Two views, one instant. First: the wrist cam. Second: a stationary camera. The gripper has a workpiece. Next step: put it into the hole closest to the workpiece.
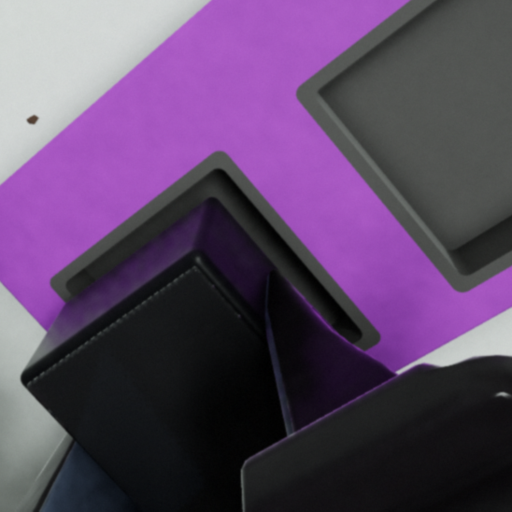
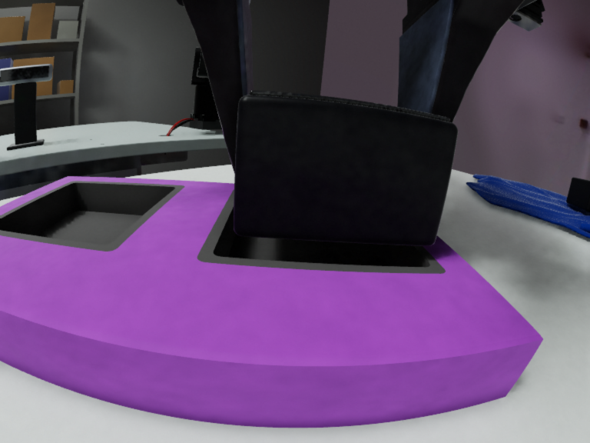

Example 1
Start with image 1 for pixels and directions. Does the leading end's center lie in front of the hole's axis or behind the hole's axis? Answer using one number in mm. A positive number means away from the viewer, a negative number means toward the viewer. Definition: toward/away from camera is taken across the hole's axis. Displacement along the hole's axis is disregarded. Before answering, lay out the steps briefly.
Image 1: leading end at (203, 328), hole at (208, 309)
Image 2: leading end at (326, 209), hole at (316, 220)
Let g be the gap along the axis, d the offset away from image 1's camera, and s the offset to the right in image 1
s ≈ -0.2 mm
In image 1 it looks 4.6 mm out along the axis: 0.52 g + 0.85 d = 4.6
In image 2 it looks 3.7 mm out along the axis: 0.94 g + 0.25 d + 0.22 s = 3.7
Solving: g = 3.0 mm, d = 3.6 mm
So: 3.6
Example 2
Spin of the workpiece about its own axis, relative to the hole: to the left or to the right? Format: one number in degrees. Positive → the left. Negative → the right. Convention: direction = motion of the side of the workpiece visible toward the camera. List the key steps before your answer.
Across its leading end, its midline runs from (134, 250) to (270, 404)
Matched to the hole, that would run from (134, 250) to (270, 404)
So it's rolled about 0°
So: 0
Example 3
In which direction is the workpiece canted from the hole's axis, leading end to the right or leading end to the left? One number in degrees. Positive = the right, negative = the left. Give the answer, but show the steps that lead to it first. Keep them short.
Leading end at (203, 328)
30 mm back along its center line: (185, 415)
If it were straight, that would be at (184, 415)
The difference has a component of 0.9 px to the right
At about 5.29 px/mm, that's 0.9 / 5.29 = 0.2 mm
Its rear end leans asin(0.2 / 30) = 0° that way
So: 0
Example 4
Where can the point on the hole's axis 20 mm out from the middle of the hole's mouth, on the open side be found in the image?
(197, 359)
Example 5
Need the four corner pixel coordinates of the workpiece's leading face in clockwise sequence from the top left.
(62, 304), (214, 191), (354, 355), (194, 448)
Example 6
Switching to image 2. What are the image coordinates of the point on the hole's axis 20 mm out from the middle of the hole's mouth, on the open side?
(324, 152)
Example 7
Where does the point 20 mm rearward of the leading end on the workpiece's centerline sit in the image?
(333, 141)
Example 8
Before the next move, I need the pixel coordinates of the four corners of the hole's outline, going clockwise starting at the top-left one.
(240, 191), (371, 201), (433, 267), (211, 255)
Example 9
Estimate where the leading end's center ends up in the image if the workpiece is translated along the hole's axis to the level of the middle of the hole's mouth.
(324, 218)
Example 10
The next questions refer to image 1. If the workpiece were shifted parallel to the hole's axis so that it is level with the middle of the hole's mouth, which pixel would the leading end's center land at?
(205, 321)
